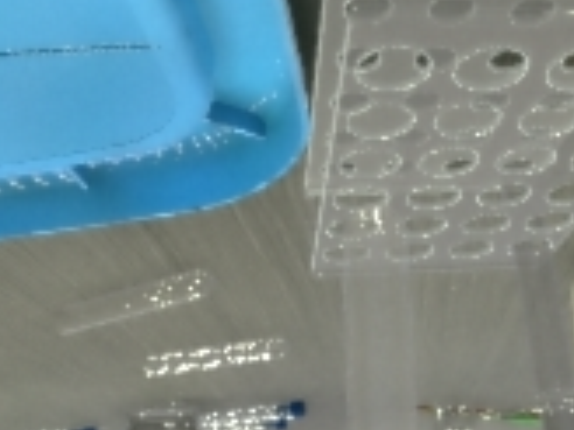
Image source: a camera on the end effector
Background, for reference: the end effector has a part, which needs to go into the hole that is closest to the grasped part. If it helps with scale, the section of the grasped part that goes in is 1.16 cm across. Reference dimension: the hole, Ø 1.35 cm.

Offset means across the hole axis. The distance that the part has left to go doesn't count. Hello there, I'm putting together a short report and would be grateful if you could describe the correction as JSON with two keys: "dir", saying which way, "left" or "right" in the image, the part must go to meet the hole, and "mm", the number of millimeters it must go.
{"dir": "right", "mm": 6.2}

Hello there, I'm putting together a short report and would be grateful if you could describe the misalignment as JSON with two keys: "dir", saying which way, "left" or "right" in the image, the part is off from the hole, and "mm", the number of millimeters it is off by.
{"dir": "left", "mm": 6.2}

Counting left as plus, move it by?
-6.2 mm

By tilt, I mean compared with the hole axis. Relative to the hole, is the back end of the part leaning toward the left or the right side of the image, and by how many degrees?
Toward the left side, 4 degrees

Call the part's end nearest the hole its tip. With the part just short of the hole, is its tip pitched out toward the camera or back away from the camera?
Out toward the camera
